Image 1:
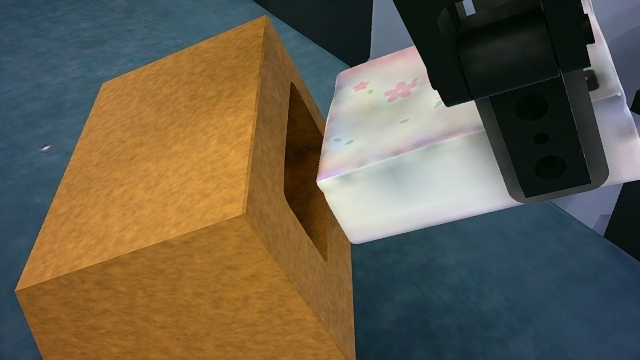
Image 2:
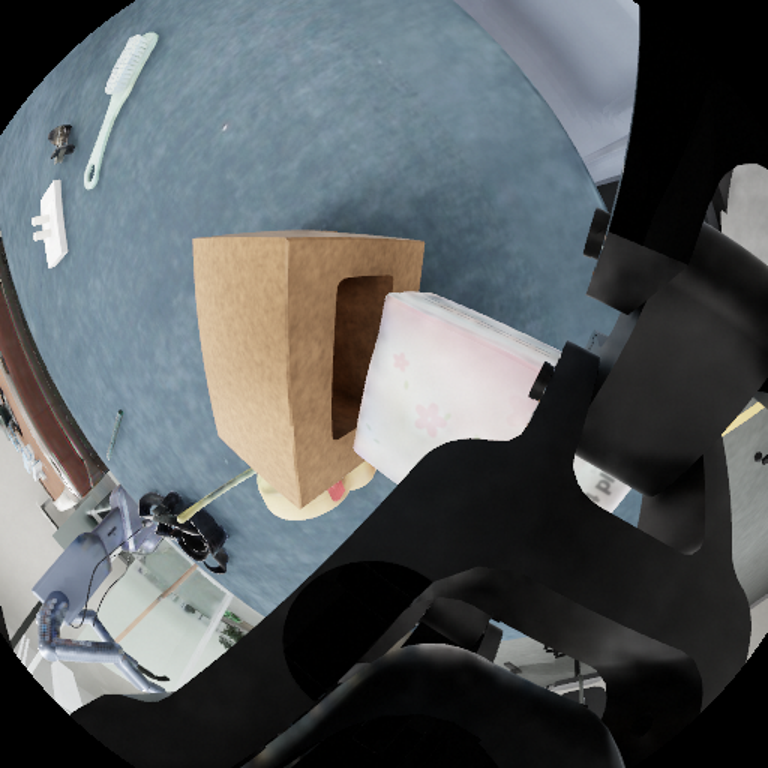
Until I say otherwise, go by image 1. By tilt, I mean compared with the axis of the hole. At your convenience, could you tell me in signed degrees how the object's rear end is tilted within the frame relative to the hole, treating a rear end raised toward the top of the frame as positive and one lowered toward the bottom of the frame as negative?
-3°

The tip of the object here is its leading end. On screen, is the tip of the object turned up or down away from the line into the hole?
up

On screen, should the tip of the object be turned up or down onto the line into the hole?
down

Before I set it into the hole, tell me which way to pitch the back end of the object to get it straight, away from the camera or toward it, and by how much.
Away from the camera by 7°

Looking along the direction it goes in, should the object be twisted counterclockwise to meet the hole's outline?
Yes.

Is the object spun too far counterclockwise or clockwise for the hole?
Clockwise

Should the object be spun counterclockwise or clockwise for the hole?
Counterclockwise
